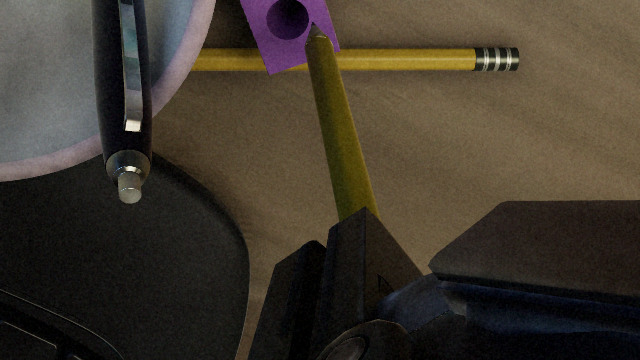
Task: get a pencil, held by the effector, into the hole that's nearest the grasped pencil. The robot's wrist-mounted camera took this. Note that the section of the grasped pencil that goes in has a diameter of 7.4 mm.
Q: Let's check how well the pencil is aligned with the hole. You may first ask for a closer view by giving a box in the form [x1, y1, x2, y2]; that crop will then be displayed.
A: [230, 0, 390, 160]
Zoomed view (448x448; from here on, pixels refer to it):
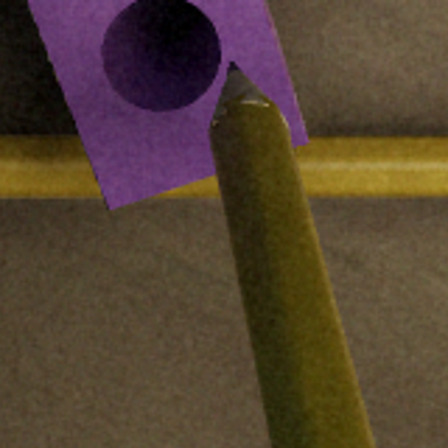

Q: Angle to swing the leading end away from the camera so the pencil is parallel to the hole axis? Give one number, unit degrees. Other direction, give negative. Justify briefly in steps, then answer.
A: Leading end at (232, 63)
50 mm back along its center line: (292, 315)
If it were straight, that would be at (279, 279)
The difference has a component of 38.5 px away from the camera
At about 11.62 px/mm, that's 38.5 / 11.62 = 3.3 mm
Its tail end leans asin(3.3 / 50) = 4° that way, so its leading end points towards the camera
=> 4
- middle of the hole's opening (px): (161, 54)
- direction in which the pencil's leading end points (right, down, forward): [-0.10, -0.57, 0.82]
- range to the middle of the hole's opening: 21.4 cm
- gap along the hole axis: 5.7 mm
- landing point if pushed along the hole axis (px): (227, 44)
